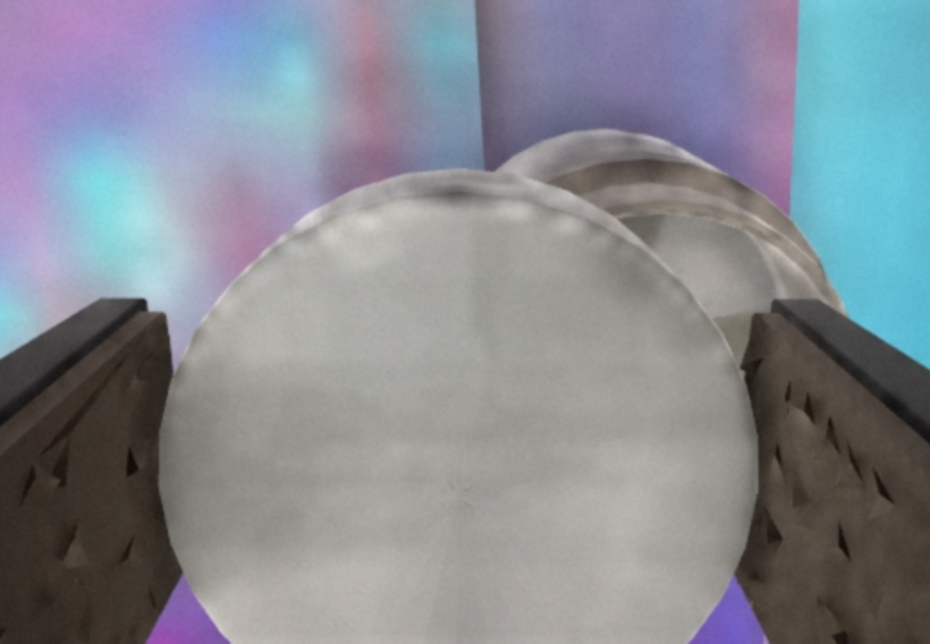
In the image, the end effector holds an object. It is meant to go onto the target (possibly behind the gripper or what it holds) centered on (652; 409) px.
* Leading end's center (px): [458, 421]
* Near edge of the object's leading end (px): [399, 173]
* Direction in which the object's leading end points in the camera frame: [0.01, -0.29, 0.96]
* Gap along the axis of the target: 9.6 mm
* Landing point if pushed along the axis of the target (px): [461, 385]

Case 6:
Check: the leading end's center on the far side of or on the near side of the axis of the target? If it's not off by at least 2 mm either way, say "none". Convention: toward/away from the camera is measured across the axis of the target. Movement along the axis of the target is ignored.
Near side

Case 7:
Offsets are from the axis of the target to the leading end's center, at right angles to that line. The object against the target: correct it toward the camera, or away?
away

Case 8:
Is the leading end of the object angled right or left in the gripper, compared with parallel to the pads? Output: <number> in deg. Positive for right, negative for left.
0

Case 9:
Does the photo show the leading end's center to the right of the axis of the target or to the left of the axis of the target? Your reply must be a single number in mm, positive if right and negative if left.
-19.8

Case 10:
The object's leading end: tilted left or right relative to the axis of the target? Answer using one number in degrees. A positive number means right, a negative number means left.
-1
